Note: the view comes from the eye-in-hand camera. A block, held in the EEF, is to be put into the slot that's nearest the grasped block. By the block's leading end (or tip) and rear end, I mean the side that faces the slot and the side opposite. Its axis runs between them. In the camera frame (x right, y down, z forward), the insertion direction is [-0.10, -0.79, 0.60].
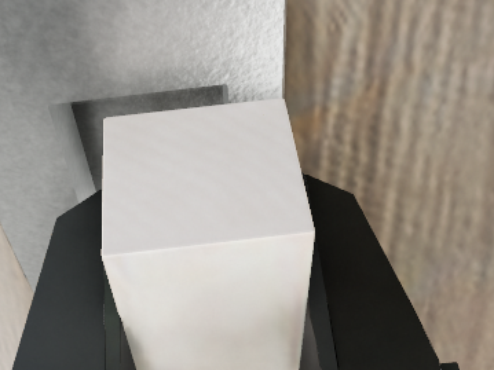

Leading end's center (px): (204, 223)
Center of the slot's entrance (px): (159, 212)
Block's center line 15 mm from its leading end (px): (210, 286)
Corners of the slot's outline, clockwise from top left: (45, 101), (227, 83), (238, 290), (111, 303)
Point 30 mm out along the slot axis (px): (165, 340)
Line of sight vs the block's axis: 51°
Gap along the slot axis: 5.8 mm
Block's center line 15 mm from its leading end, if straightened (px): (210, 285)
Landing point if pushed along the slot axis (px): (202, 201)
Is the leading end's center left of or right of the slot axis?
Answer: Right
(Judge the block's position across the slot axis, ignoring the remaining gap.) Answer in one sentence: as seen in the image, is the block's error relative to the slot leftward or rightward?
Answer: Its error is rightward.
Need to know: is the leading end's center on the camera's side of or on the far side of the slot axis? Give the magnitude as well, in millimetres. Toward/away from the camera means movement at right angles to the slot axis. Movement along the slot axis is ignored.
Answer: 2.6 mm to the camera's side
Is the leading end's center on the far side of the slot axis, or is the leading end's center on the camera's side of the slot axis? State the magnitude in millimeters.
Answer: 2.6 mm to the camera's side
